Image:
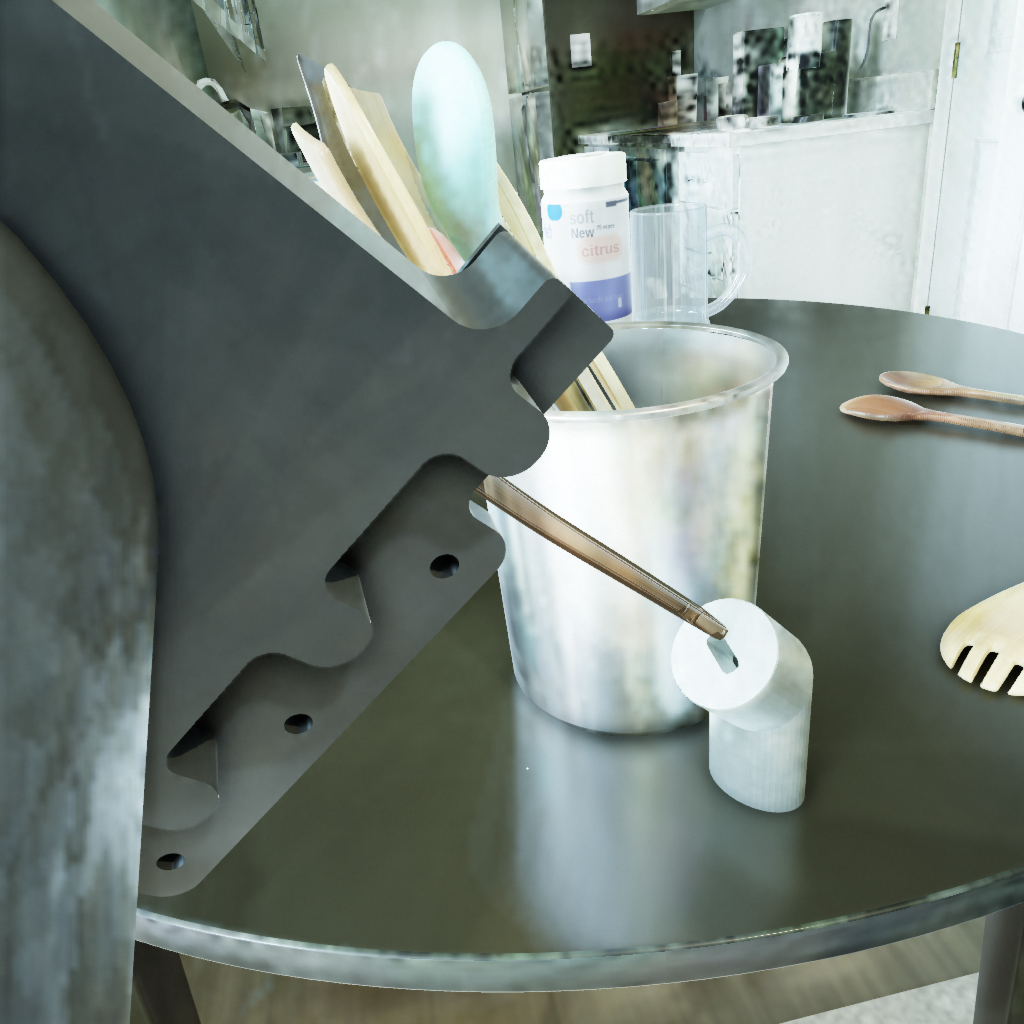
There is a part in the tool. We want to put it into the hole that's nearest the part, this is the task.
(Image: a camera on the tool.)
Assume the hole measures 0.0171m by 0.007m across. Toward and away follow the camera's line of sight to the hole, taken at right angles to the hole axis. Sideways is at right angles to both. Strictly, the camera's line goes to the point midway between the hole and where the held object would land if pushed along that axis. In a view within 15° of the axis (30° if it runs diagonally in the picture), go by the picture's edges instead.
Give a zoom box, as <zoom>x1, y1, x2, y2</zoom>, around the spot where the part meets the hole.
<zoom>640, 530, 810, 700</zoom>
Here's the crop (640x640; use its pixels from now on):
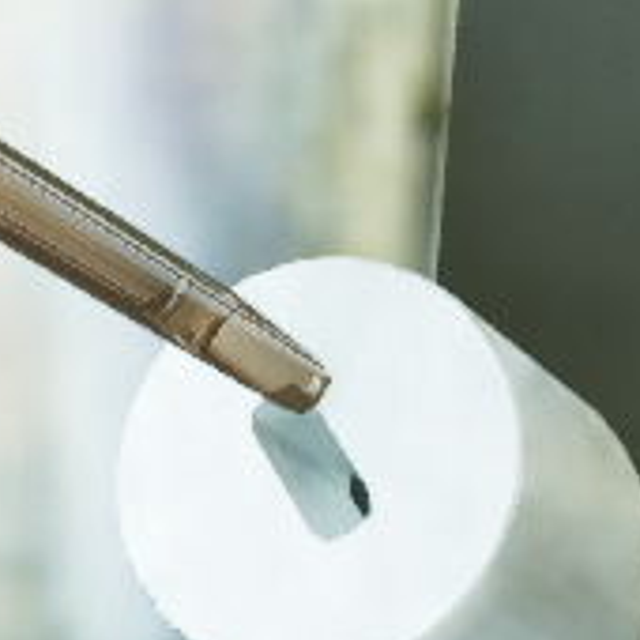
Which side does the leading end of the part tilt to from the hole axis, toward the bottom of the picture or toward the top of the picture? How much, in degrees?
1° up
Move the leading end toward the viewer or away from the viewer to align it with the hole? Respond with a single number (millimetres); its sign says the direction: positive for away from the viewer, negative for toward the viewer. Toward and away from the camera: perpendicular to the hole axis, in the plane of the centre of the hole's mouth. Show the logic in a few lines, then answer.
Leading end at (266, 355), hole at (309, 461)
Gap along the axis ≈ 2.4 mm
Pushed straight in, it lands at (277, 363)
Its miss has a component of 82.3 px away from the viewer
Scale that way ≈ 9.12 px/mm
Offset = 82.3 / 9.12 = 9.0 mm
=> -9.0
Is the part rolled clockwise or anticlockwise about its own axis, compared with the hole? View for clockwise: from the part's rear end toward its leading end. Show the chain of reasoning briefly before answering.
Across its leading end, its midline runs from (249, 376) to (283, 334)
Matched to the hole, that would run from (244, 370) to (288, 339)
So it's rolled about 17° anticlockwise
=> Anticlockwise
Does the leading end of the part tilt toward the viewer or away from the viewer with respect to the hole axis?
Away
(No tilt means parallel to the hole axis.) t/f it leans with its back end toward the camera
true
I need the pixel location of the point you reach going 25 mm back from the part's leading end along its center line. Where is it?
(168, 294)
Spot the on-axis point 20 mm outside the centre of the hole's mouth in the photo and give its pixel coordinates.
(215, 399)
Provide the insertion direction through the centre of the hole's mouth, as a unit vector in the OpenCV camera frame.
[0.61, 0.41, 0.68]
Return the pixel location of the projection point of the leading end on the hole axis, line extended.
(298, 454)
